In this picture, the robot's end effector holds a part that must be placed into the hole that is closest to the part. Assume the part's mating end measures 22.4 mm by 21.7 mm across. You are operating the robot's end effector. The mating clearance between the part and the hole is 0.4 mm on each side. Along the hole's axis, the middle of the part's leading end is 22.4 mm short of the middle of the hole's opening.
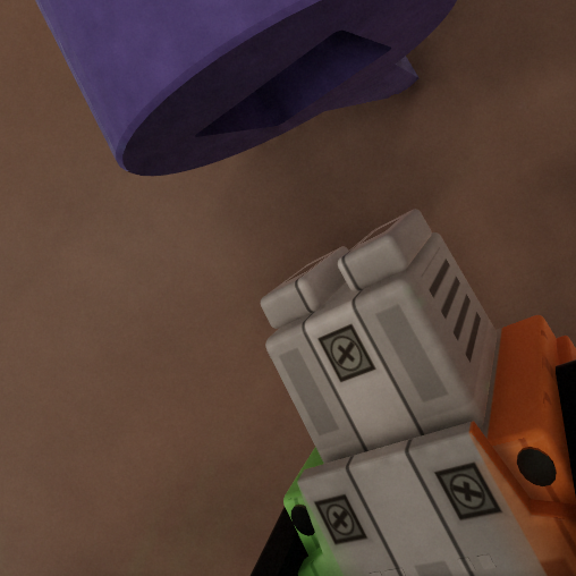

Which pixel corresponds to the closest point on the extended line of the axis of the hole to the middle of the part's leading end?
[383, 232]
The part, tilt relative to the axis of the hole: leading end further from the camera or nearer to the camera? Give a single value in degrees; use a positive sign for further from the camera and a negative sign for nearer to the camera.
1
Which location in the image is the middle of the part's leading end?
[340, 251]
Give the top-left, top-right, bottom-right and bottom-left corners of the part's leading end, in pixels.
[255, 301], [307, 263], [418, 205], [388, 234]
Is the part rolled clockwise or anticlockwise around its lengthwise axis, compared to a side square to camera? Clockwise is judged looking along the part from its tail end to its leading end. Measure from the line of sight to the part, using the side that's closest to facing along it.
anticlockwise
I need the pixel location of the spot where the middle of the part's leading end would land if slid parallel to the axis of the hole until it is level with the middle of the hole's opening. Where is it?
[267, 118]
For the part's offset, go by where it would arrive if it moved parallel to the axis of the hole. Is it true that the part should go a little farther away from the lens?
No
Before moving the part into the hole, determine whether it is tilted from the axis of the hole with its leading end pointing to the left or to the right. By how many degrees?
0°
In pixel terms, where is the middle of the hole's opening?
[302, 88]
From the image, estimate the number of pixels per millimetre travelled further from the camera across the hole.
1.8
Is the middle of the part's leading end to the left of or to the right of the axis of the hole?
left
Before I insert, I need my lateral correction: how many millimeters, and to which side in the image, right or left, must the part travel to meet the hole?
6.5 mm, right
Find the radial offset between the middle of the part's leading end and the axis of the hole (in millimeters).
8.7 mm
